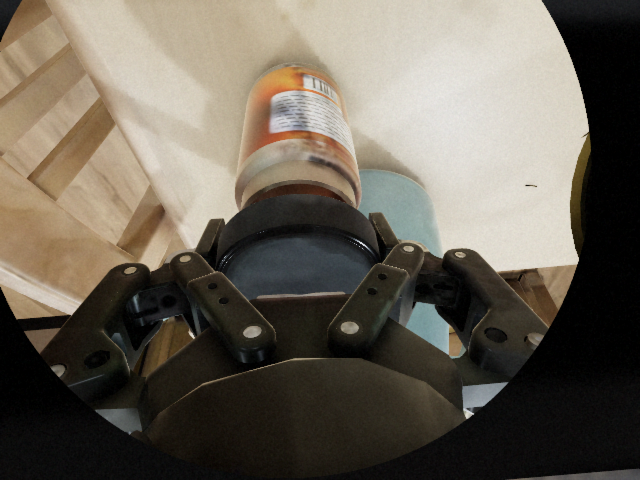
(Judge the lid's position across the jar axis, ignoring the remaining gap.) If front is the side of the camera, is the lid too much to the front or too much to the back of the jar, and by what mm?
Too much to the front, 15.0 mm.
